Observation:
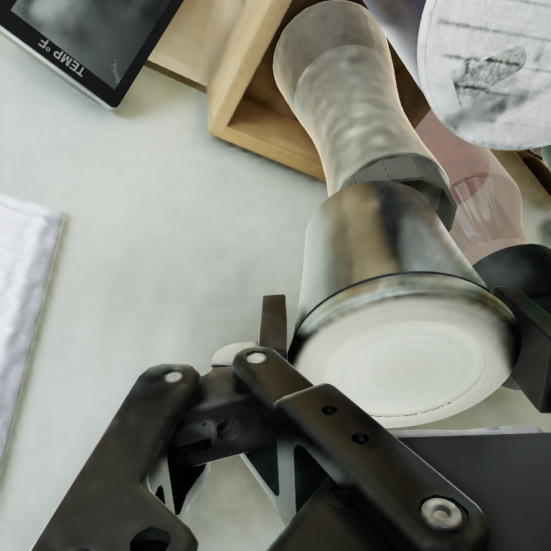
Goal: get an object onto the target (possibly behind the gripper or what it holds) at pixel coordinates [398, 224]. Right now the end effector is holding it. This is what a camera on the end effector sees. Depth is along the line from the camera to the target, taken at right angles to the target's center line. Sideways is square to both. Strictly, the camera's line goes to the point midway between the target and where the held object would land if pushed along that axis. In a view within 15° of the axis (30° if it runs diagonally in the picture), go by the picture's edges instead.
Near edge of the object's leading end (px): (349, 185)
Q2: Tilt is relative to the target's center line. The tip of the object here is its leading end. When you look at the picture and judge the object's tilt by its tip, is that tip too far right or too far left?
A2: The tip is too far right.
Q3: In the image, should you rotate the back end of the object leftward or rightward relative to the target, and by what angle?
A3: Rightward, 4°
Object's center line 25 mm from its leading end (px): (381, 283)
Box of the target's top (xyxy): [342, 176, 455, 265]
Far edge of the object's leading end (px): (387, 278)
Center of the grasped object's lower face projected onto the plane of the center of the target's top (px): (366, 225)
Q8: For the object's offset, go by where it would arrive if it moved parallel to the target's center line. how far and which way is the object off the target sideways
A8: 11.1 mm left
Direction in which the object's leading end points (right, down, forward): [-0.02, -0.69, 0.72]
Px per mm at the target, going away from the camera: 1.9
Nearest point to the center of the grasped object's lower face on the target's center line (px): (402, 234)
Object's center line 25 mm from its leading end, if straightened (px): (388, 285)
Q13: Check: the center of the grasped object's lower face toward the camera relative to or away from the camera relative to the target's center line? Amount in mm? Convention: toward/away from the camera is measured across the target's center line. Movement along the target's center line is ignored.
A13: Toward, 5.6 mm
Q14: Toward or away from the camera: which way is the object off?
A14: Toward the camera
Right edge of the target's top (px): (456, 202)
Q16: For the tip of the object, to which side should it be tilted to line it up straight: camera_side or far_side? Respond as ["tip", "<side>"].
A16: ["tip", "camera_side"]
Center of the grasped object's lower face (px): (370, 235)
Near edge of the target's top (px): (384, 182)
